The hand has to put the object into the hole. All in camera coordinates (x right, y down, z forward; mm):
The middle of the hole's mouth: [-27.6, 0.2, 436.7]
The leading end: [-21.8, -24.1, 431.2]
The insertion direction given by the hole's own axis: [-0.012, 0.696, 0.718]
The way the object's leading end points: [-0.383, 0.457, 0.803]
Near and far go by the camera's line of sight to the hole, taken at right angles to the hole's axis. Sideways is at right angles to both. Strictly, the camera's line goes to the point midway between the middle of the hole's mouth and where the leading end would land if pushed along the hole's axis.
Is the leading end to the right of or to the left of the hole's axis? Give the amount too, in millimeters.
Right, 6.4 mm
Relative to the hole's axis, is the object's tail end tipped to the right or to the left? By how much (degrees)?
Right, 20.8°
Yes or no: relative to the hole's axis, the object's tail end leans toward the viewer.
Yes
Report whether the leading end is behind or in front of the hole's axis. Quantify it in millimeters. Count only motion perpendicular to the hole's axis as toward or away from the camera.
Behind, 13.2 mm
